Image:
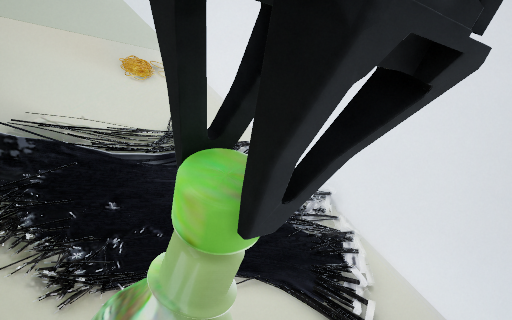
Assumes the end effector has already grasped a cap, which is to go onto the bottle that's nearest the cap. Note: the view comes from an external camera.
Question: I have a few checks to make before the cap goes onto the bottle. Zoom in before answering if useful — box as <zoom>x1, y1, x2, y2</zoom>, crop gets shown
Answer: <zoom>140, 140, 290, 290</zoom>
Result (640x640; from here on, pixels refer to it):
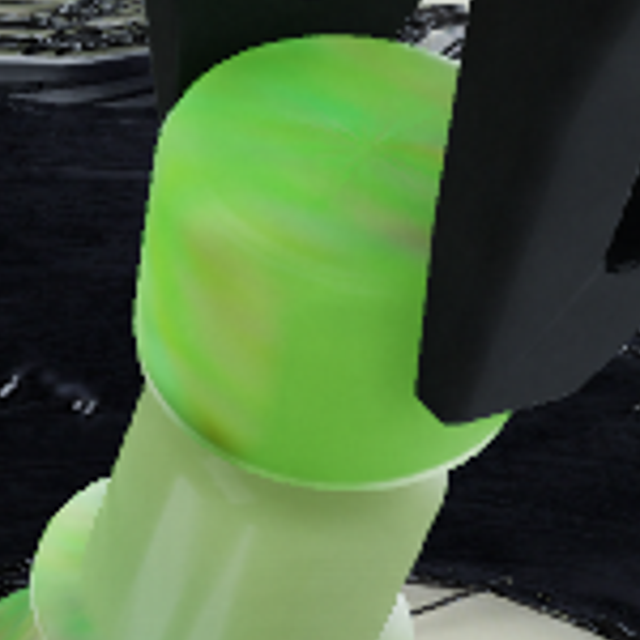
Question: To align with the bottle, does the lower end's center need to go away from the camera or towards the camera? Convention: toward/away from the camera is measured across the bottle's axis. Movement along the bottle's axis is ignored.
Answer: Towards
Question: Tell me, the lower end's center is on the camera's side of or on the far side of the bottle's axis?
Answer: Far side
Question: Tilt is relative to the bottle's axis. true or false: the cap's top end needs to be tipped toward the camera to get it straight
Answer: false
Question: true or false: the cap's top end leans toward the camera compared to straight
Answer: true
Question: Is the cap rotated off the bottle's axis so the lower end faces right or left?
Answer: Right
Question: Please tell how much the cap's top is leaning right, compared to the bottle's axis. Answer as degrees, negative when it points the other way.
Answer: -9
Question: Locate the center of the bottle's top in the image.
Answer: (297, 433)
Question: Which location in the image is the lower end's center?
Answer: (332, 342)
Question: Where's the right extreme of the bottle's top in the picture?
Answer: (446, 494)
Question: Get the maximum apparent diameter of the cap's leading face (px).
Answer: 394
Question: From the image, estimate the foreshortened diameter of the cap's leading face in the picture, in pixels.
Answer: 277
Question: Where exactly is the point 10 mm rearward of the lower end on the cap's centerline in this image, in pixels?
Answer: (349, 244)
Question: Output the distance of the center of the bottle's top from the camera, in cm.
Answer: 14.7 cm
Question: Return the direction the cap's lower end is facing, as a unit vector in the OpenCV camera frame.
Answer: [-0.17, 0.79, 0.58]
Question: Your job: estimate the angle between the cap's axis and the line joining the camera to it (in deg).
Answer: 46
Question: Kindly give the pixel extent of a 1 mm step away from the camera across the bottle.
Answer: 7.8
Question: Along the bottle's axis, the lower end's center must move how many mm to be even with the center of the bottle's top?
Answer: 6 mm
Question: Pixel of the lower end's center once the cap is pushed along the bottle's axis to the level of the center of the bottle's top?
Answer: (306, 406)
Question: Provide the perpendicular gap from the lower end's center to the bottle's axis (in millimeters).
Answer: 4
